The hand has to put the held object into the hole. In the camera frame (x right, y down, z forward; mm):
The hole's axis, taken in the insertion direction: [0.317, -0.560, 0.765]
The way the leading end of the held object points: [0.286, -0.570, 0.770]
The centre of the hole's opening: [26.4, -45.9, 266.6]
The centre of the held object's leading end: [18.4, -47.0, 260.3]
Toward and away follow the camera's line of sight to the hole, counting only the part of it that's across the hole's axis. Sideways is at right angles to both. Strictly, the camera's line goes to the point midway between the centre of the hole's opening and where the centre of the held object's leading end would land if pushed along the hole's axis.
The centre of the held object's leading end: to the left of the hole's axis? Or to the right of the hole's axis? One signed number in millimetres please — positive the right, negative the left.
-7.6
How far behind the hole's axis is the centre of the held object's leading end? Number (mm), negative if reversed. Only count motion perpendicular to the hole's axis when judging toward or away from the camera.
-1.6
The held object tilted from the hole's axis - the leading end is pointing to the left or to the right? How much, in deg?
2 deg left
